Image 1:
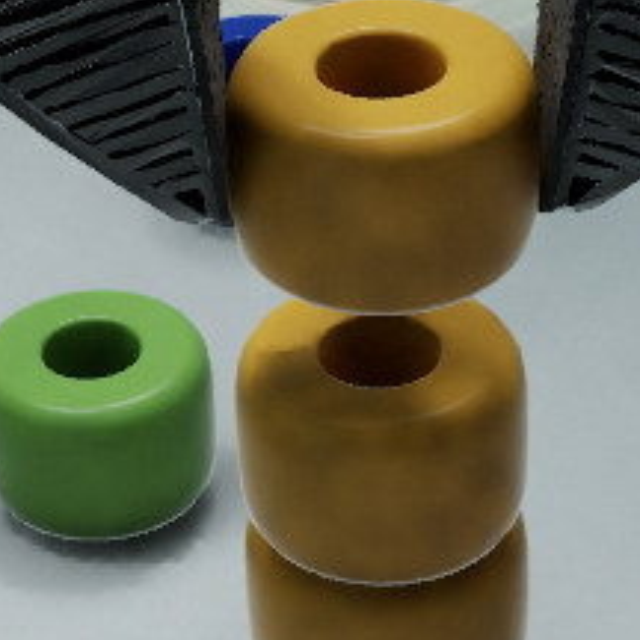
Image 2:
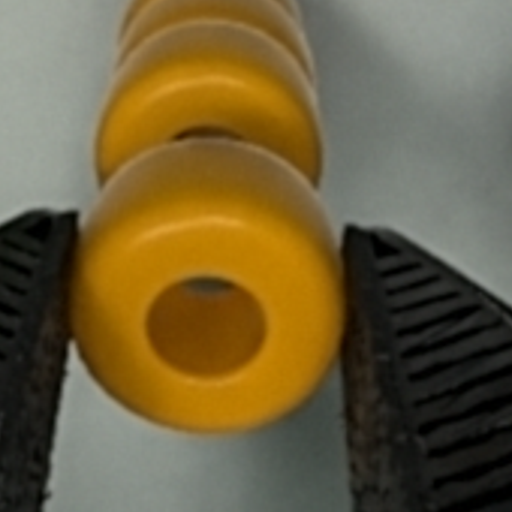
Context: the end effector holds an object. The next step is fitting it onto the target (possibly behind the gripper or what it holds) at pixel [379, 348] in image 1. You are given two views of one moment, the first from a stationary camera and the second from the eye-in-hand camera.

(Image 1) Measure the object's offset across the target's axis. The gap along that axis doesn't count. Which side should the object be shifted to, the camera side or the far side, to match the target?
The far side, 2.5 mm.
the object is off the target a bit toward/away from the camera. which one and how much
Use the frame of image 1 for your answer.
toward, 2.5 mm
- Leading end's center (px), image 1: (384, 241)
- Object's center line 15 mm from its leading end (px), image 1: (381, 102)
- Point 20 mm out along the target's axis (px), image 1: (374, 173)
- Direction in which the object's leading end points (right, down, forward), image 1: [0.08, 0.83, 0.55]
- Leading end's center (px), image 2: (209, 244)
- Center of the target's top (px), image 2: (207, 172)
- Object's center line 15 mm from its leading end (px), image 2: (206, 310)
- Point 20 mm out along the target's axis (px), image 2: (202, 248)
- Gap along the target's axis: 14.1 mm
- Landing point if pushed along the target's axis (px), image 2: (212, 191)
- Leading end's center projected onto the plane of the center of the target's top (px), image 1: (387, 364)
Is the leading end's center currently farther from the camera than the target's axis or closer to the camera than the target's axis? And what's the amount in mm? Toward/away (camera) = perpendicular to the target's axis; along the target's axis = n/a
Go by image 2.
Farther, 2.5 mm
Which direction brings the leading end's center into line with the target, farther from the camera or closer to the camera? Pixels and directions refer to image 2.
Closer
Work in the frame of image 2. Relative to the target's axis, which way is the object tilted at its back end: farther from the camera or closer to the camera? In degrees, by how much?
Closer, 0.5°
